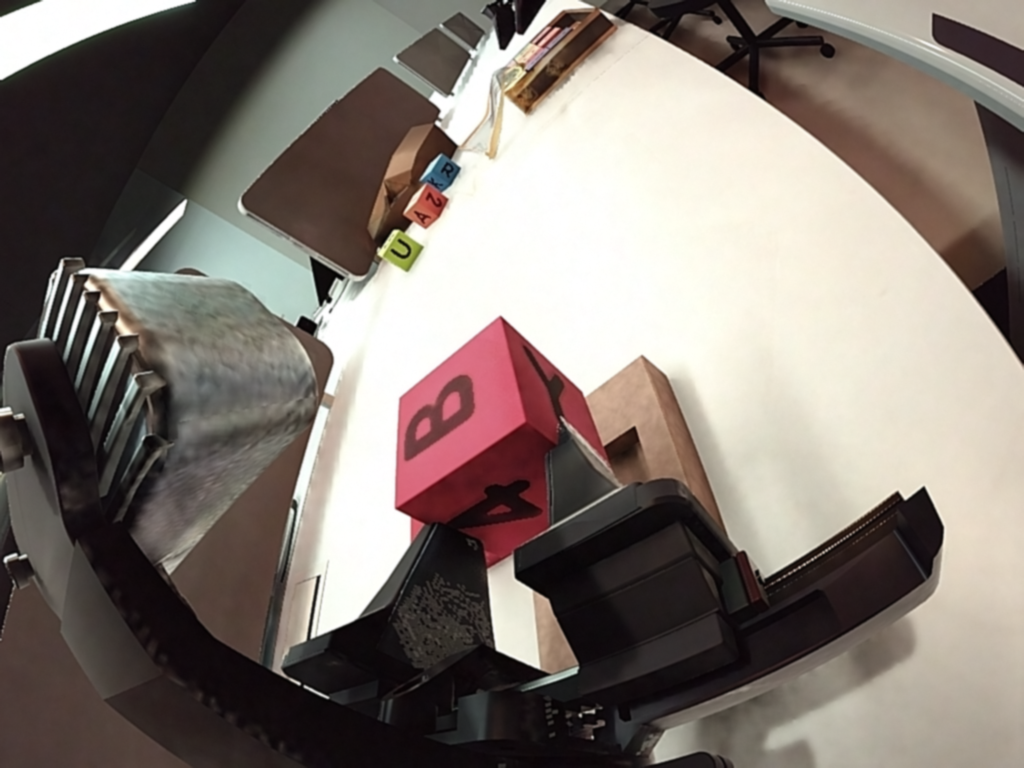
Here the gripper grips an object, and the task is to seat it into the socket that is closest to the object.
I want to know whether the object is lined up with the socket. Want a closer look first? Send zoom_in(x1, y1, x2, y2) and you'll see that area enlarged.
zoom_in(430, 260, 790, 620)
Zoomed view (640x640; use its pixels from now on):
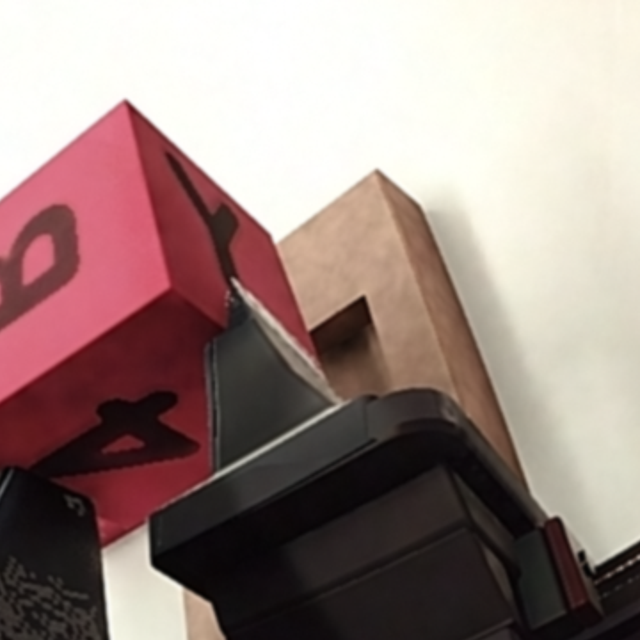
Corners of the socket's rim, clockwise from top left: [202, 399], [365, 293], [425, 498], [227, 589]

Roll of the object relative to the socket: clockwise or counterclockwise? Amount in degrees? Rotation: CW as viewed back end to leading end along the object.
Counterclockwise, 6 degrees
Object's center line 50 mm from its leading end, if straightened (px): [7, 283]
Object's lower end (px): [203, 378]
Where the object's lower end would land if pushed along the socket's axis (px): [307, 425]

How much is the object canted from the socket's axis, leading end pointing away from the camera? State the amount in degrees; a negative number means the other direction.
+5

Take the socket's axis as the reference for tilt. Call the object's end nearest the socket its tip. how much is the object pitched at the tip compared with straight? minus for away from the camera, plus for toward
-5°
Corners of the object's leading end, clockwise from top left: [102, 348], [272, 232], [339, 416], [128, 531]
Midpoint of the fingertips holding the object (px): [141, 361]

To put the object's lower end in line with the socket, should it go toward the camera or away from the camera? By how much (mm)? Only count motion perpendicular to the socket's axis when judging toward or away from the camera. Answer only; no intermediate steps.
Away, 0.1 mm

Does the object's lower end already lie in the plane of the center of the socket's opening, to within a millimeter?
No

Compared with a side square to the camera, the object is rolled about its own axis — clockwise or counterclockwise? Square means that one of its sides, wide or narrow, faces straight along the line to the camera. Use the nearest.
Clockwise
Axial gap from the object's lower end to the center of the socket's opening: 35.4 mm

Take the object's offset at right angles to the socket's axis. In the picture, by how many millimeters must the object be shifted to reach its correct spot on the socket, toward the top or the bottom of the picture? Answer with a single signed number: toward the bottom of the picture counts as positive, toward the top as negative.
+4.6 mm

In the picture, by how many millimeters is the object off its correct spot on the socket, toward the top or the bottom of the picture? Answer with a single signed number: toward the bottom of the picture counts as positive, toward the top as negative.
-4.6 mm
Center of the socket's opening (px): [298, 443]
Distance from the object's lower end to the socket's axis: 4.6 mm
